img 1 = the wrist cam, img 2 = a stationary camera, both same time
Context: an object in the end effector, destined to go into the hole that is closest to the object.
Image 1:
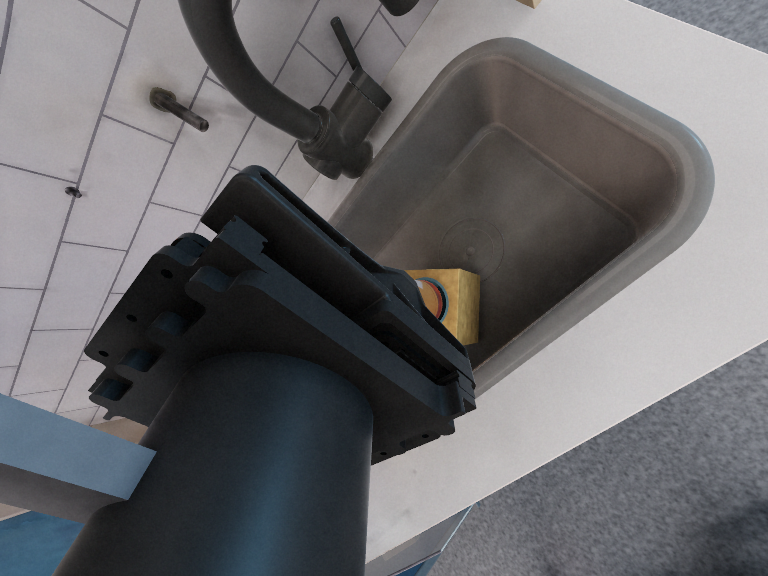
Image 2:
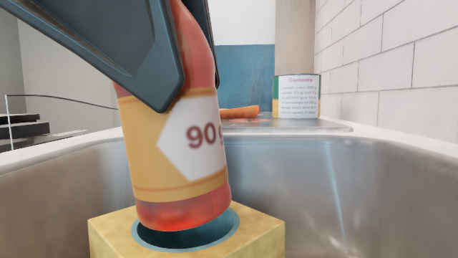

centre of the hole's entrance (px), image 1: (423, 303)
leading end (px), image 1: (421, 303)
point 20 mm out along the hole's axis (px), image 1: (410, 302)
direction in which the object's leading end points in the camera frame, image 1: [0.50, -0.01, 0.86]
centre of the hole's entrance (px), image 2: (187, 221)
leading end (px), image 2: (186, 209)
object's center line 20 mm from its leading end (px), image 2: (178, 157)
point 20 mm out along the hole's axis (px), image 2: (185, 168)
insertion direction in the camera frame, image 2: [0.01, 0.99, 0.11]
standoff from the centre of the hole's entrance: 4 mm
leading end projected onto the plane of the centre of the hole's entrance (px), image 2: (187, 221)
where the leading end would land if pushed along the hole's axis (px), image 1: (423, 303)
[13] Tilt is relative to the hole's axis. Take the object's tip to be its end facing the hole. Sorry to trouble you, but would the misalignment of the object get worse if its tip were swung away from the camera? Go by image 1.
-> Yes
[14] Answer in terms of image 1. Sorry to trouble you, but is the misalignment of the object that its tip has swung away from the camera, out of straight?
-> Yes
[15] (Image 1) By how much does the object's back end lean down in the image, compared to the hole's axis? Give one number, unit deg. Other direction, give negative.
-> 4.7
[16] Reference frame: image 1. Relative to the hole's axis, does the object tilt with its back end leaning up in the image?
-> no
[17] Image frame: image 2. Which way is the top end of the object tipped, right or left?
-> It's tipped left.
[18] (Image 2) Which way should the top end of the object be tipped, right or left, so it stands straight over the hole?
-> It should be tipped right.
